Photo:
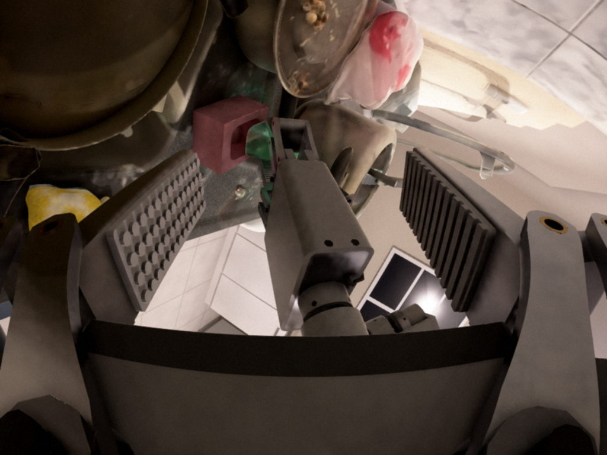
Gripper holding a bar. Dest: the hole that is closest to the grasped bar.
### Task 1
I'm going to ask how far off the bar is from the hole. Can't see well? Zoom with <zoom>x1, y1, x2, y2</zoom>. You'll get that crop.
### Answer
<zoom>210, 90, 310, 190</zoom>
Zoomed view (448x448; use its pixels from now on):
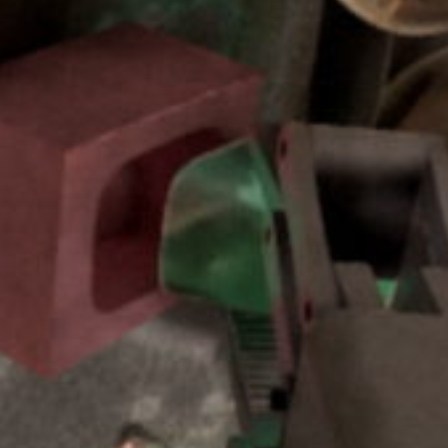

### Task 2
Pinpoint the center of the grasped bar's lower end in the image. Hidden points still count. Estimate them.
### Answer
(221,212)

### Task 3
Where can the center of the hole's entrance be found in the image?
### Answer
(158,220)

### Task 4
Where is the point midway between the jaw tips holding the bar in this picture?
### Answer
(277,225)

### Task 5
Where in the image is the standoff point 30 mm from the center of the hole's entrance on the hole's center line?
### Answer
(254,266)

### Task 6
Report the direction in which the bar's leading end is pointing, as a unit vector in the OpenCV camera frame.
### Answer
[-0.82, -0.51, 0.27]

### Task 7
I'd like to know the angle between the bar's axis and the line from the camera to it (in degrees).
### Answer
59°

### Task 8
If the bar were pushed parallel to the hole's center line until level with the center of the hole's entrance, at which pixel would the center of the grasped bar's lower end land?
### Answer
(201,203)

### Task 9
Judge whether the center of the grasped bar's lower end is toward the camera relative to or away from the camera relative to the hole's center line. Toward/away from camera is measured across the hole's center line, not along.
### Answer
away

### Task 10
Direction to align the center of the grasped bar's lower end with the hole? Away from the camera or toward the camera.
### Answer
toward

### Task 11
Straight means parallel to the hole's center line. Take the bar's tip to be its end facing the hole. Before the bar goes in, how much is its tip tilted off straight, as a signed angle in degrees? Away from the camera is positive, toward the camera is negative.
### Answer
+2°
